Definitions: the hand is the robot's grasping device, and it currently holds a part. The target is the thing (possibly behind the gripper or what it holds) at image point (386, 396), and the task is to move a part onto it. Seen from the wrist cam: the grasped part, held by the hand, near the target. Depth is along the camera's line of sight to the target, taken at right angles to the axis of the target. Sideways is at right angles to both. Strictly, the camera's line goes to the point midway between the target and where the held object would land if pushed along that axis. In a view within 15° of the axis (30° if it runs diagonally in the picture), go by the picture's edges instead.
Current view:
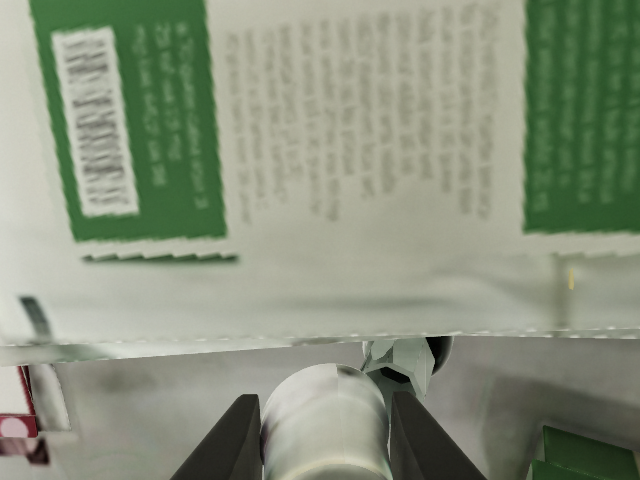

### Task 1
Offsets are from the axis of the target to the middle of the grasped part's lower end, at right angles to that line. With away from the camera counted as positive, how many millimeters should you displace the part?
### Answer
12 mm

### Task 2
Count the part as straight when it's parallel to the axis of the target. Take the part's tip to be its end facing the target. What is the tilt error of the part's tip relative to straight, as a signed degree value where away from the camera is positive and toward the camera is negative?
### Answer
+7°

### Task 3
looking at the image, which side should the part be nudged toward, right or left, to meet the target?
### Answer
right

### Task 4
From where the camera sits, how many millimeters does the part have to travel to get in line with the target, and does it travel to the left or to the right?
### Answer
9 mm, to the right

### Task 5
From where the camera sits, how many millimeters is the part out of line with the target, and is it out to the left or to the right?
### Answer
9 mm, to the left

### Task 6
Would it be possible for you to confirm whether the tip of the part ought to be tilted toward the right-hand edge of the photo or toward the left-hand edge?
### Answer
It ought to be tilted toward the right-hand edge.

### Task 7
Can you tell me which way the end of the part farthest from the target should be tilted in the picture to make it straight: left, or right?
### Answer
Left
